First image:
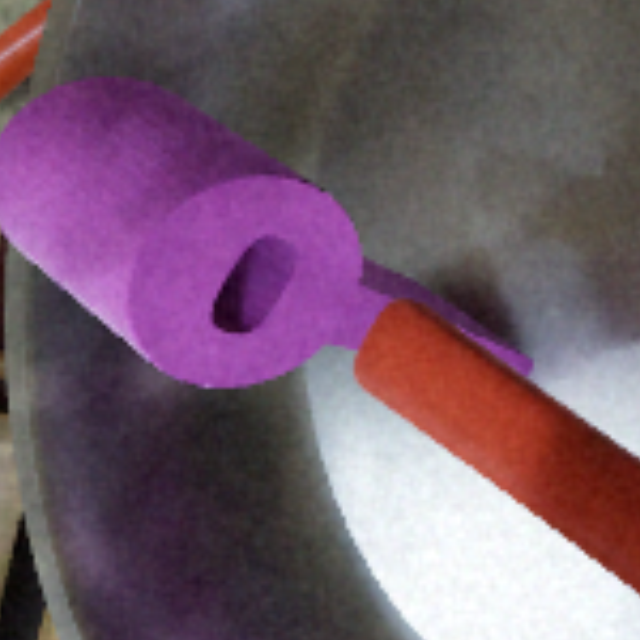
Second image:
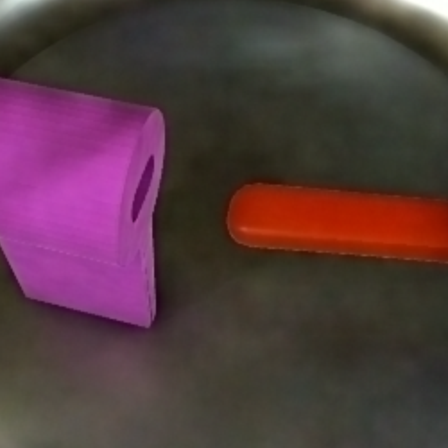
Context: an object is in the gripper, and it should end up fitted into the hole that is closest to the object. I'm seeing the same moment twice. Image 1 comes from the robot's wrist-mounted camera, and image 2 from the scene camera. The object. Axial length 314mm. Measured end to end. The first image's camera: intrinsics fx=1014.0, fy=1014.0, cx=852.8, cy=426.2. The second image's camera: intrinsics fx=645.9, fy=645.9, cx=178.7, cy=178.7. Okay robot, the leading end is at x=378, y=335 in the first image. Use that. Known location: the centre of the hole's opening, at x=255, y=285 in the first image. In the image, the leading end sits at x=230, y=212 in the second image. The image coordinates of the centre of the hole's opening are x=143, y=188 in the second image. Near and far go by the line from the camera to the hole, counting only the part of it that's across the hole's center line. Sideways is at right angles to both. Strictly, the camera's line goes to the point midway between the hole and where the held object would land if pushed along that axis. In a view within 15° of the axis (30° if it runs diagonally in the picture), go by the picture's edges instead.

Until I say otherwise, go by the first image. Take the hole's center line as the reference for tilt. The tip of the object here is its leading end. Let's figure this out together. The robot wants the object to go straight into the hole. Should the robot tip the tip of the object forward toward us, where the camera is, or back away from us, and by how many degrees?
Forward toward us, 9.8 degrees.
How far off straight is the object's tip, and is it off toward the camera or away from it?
9.8°, away from the camera
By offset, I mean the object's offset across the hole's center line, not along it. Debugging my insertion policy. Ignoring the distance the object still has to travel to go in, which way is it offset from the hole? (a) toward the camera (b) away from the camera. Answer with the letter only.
b
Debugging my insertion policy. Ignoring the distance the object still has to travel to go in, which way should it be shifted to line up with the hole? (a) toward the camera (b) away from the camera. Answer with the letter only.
a
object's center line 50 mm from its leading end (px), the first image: x=557, y=464
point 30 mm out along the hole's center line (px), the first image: x=365, y=367
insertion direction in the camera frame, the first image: [-0.79, -0.48, 0.37]
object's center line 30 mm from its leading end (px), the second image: x=354, y=223
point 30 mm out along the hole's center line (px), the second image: x=265, y=214
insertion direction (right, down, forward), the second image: [-0.97, -0.20, 0.16]
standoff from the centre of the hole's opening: 21 mm
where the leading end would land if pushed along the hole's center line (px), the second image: x=148, y=194
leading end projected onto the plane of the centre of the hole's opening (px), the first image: x=303, y=280
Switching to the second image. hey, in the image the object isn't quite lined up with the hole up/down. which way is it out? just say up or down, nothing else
down
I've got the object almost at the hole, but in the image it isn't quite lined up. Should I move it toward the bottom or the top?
top
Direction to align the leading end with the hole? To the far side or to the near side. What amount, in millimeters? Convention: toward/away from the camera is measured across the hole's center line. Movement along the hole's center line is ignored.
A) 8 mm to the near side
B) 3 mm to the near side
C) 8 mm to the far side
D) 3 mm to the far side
A
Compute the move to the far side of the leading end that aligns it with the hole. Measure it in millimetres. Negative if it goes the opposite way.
-8
